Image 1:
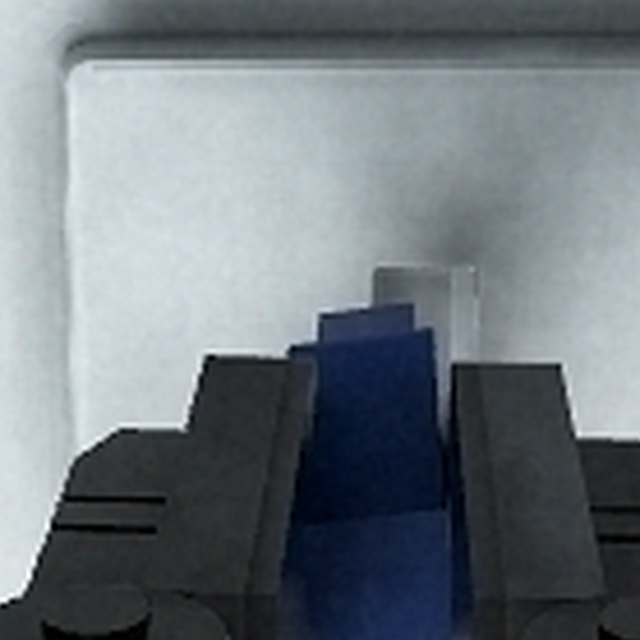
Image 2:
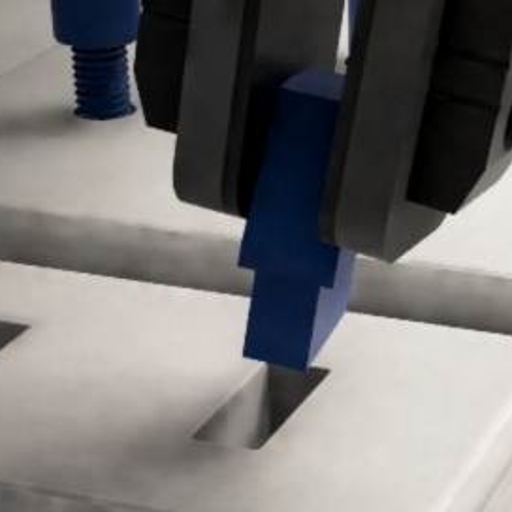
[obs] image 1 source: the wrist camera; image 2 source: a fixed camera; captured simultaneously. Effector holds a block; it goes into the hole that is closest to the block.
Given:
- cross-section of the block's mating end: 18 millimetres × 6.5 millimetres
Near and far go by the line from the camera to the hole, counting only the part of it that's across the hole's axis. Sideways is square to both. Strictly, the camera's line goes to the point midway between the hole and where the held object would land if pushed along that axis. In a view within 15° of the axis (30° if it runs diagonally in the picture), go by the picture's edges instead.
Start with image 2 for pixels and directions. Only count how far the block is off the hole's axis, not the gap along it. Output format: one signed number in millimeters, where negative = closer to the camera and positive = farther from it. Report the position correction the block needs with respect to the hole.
2
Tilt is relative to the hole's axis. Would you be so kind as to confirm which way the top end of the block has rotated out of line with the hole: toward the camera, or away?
Away
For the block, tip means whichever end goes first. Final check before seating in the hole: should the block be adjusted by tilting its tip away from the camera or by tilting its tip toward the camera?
It should be adjusted by tilting its tip 2° away from the camera.
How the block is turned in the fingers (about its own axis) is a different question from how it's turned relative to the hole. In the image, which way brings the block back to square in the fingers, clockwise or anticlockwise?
clockwise
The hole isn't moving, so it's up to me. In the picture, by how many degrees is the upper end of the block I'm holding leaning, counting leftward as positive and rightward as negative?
-10°
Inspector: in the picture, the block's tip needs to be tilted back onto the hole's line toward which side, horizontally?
Right
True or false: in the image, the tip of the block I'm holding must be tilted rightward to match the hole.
True
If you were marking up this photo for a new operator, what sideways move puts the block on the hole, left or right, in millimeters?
Left, 4 mm
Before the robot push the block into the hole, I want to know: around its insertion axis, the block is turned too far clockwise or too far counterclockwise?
Too far counterclockwise
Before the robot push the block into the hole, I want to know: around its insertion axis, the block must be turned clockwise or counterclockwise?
Clockwise
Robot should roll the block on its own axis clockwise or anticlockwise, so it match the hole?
clockwise
